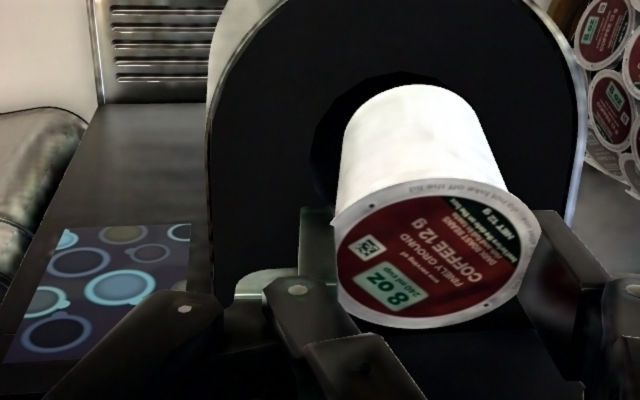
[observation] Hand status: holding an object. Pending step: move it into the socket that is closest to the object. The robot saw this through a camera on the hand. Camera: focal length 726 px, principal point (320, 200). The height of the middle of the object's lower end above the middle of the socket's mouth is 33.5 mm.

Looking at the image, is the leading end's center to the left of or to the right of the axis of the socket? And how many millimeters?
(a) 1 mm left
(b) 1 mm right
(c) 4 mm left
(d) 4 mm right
c
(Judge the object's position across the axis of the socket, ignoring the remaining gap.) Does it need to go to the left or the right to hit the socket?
right
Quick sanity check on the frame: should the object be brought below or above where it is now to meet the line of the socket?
Below
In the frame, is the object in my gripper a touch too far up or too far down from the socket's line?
up
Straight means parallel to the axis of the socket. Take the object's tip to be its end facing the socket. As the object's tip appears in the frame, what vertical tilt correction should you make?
Tip tilted down
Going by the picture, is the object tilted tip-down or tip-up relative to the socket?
tip-up
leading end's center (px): (410, 136)
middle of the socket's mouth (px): (395, 156)
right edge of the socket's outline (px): (479, 152)
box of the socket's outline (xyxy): [309, 72, 479, 232]
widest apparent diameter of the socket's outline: 173 px
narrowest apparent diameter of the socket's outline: 155 px
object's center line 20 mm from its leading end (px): (417, 186)
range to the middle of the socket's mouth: 23.6 cm
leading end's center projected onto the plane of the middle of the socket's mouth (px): (384, 99)
